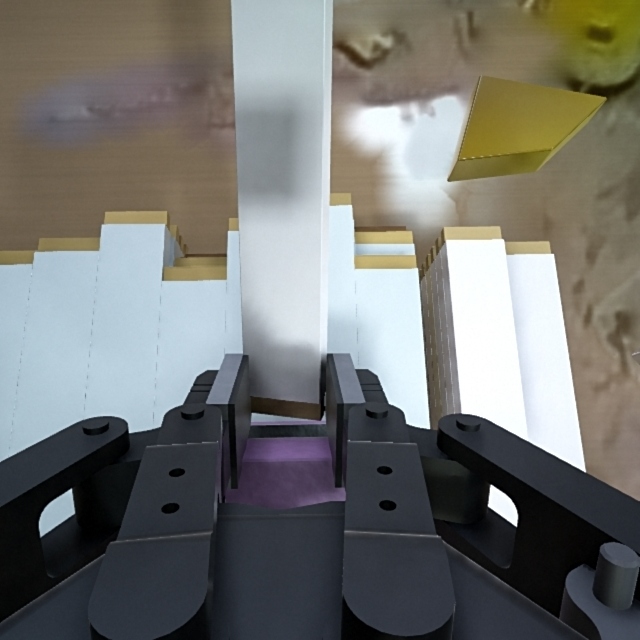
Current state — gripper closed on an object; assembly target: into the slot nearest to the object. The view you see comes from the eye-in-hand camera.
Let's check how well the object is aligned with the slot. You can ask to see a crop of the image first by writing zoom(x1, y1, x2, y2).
zoom(10, 100, 390, 480)
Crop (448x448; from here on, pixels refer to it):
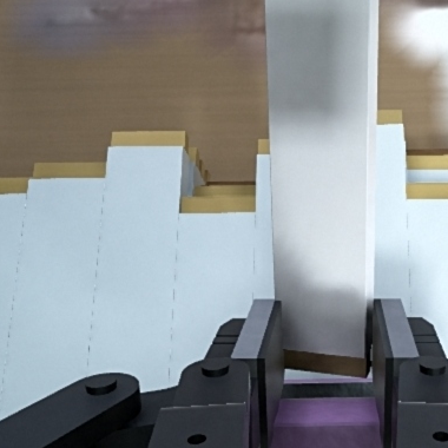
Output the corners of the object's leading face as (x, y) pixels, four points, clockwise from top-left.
[286, 360], [370, 370], [366, 379], [279, 368]
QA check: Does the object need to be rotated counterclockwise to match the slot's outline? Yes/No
Yes
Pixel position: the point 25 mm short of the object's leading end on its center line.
[324, 276]
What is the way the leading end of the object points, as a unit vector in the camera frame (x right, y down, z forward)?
[-0.01, 0.95, 0.31]
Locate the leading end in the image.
[325, 369]
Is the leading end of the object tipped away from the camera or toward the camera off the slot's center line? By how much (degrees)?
13 degrees away
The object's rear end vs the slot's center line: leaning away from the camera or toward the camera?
Toward
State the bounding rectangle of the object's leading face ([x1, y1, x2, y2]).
[279, 360, 370, 379]
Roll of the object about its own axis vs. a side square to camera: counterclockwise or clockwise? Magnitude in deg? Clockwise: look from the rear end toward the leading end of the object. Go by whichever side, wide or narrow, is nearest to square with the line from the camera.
16 degrees clockwise
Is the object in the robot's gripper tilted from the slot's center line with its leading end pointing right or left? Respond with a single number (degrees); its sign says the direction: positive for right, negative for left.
0
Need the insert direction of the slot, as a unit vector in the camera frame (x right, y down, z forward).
[0.01, 1.00, 0.09]
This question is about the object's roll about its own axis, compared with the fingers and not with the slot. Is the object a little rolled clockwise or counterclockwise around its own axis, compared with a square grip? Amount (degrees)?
15 degrees clockwise
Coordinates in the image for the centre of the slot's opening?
[326, 390]
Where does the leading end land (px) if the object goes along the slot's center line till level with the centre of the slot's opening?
[325, 390]
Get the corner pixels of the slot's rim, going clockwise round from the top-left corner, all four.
[277, 383], [377, 381], [379, 396], [271, 398]
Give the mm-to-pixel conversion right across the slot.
3.9
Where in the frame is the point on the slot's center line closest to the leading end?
[326, 369]
